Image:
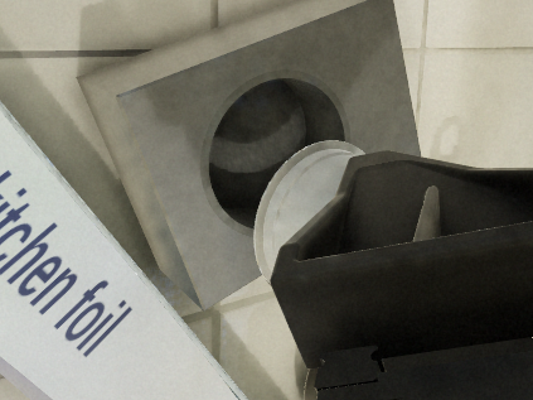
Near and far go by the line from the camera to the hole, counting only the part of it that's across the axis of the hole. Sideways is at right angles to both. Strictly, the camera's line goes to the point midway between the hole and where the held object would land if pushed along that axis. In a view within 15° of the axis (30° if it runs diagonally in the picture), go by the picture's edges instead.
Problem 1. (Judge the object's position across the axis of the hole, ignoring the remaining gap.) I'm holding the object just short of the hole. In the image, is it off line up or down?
down
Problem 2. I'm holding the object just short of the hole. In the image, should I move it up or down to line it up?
up
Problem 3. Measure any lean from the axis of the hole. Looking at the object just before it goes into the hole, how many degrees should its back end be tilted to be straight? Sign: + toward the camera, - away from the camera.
+2°
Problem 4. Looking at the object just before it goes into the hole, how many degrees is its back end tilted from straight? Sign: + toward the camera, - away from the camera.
-2°
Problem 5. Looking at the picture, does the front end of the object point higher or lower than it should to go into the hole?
lower
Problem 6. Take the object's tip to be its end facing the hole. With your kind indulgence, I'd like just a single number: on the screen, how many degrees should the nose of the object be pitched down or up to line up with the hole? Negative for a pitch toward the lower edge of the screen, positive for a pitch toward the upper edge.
+4°
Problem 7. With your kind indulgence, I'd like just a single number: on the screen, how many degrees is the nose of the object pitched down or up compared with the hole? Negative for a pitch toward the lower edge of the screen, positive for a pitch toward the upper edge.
-4°
